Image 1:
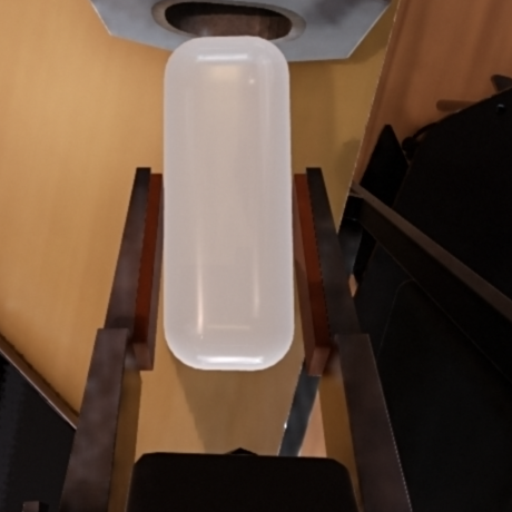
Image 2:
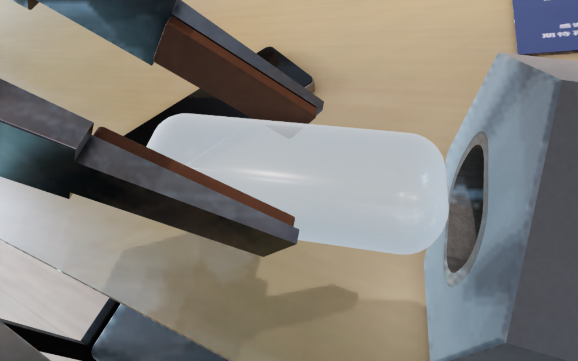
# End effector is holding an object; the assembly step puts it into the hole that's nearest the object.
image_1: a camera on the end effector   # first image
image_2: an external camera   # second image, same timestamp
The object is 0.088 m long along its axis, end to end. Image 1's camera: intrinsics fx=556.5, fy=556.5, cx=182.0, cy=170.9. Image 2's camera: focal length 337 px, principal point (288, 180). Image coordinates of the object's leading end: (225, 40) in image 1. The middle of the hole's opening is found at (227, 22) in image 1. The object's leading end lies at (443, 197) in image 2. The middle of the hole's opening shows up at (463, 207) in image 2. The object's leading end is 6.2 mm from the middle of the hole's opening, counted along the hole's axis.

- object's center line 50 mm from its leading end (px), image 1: (227, 221)
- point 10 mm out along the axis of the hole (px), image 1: (223, 57)
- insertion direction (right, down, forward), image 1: [0.12, -0.99, 0.08]
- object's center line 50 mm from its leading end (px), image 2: (267, 177)
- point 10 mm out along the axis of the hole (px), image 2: (426, 199)
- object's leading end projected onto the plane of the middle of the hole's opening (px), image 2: (467, 202)
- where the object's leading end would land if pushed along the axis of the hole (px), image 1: (228, 18)

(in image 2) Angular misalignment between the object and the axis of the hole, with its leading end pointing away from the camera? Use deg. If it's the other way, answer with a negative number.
+4

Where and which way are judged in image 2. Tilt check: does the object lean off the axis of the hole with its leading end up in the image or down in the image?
up

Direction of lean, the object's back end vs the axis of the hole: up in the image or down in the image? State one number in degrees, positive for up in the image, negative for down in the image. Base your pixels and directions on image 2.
-6

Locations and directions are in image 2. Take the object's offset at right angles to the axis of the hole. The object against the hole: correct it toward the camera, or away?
away

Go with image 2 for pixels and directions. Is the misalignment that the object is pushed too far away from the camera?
No
